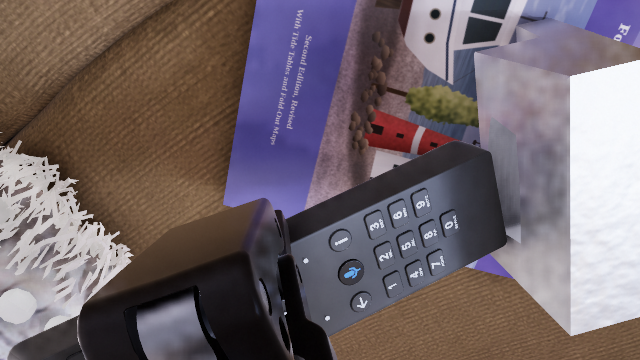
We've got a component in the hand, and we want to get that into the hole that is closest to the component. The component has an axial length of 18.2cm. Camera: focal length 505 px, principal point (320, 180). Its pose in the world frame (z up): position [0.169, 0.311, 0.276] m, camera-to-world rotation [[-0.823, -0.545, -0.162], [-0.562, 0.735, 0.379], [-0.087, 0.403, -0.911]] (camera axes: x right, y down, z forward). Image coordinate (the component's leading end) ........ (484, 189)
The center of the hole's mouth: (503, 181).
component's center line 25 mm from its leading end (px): (433, 215)
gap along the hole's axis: 3.6 mm
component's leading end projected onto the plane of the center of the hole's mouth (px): (492, 187)
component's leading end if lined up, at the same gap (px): (494, 183)

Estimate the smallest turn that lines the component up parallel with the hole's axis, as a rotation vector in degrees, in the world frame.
[-7, 9, -6]

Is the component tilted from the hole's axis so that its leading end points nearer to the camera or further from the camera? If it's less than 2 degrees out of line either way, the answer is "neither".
further

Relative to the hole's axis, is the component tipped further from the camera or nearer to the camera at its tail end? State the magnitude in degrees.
7 degrees nearer

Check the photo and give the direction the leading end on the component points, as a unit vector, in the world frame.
[-0.55, -0.71, -0.44]

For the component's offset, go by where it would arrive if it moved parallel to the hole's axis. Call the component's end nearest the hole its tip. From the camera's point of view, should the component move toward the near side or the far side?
Toward the near side.

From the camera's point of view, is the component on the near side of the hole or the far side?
The far side.

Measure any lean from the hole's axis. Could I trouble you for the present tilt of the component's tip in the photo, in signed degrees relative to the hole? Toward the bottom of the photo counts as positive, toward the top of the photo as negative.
-11°

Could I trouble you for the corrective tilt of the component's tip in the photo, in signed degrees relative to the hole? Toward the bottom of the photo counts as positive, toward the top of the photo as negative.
+11°

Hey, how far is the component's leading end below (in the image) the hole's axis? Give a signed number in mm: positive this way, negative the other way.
1.4

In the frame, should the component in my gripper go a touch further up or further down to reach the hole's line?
up
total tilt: 13 degrees
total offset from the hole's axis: 11.7 mm
